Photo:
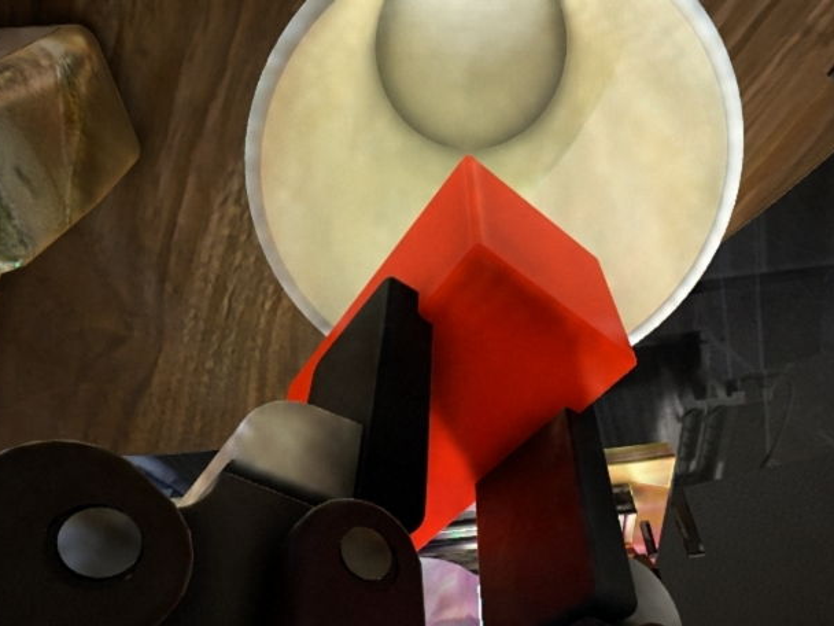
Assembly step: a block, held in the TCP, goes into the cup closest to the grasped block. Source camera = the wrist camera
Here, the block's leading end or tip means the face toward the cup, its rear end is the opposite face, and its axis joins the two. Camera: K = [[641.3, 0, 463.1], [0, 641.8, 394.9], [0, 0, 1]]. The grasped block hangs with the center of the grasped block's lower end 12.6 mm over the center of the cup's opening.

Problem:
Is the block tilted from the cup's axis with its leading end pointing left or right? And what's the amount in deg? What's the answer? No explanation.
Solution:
1° left
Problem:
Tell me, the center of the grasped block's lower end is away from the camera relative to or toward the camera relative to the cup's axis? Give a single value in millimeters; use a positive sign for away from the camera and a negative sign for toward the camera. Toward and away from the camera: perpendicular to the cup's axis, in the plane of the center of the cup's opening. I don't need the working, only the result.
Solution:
15
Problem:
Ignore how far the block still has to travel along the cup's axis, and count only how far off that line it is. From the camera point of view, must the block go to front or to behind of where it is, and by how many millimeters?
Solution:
To front, 15 mm
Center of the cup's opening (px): (495, 211)
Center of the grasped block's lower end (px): (434, 325)
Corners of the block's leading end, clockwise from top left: (465, 151), (603, 255), (411, 447), (287, 387)
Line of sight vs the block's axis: 36°
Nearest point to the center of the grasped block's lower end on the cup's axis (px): (500, 245)
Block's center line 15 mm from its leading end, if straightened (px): (433, 378)
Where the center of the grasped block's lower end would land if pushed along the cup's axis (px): (434, 288)
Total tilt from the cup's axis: 1°
